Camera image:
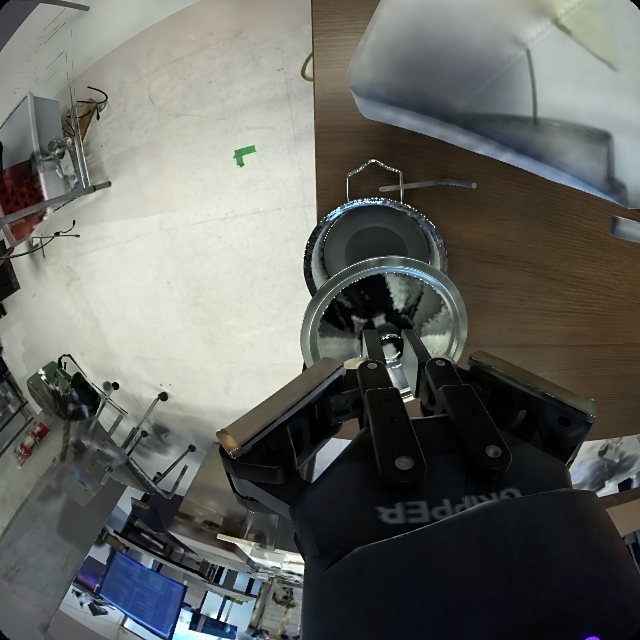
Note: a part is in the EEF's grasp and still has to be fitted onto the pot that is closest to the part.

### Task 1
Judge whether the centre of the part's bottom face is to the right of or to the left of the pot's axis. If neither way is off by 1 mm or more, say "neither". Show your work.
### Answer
Leading end at (386, 338), pot at (375, 271)
Gap along the axis ≈ 45.3 mm
Pushed straight on, it lands at (386, 302)
Its miss has a component of 11.4 px to the right
Scale that way ≈ 1.45 px/mm
Offset = 11.4 / 1.45 = 7.9 mm
Final answer: Right
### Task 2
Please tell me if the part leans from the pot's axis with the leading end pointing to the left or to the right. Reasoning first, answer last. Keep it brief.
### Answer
Leading end at (386, 338)
10 mm back along its center line: (389, 347)
If it were straight, that would be at (386, 349)
The difference has a component of 3.0 px to the right
At about 1.81 px/mm, that's 3.0 / 1.81 = 1.7 mm
Its rear end leans asin(1.7 / 10) = 10° that way, so its leading end points to the left
Final answer: Left
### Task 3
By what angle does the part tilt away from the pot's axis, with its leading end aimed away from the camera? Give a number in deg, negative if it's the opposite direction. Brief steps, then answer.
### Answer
Leading end at (386, 338)
10 mm back along its center line: (389, 347)
If it were straight, that would be at (386, 349)
The difference has a component of 1.2 px nearer to the camera
At about 1.48 px/mm, that's 1.2 / 1.48 = 0.8 mm
Its rear end leans asin(0.8 / 10) = 5° that way, so its leading end points further from the camera
Final answer: 5
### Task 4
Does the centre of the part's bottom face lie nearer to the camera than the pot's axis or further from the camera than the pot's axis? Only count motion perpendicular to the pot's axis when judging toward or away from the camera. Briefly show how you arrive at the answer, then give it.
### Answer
Leading end at (386, 338), pot at (375, 271)
Gap along the axis ≈ 45.3 mm
Pushed straight on, it lands at (386, 302)
Its miss has a component of 31.0 px further from the camera
Scale that way ≈ 1.33 px/mm
Offset = 31.0 / 1.33 = 23.3 mm
Final answer: Further
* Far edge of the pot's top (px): (374, 334)
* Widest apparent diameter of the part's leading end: 144 px
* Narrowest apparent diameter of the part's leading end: 124 px
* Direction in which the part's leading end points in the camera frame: [0.02, -0.44, 0.90]
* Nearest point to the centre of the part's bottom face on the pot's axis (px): (373, 302)
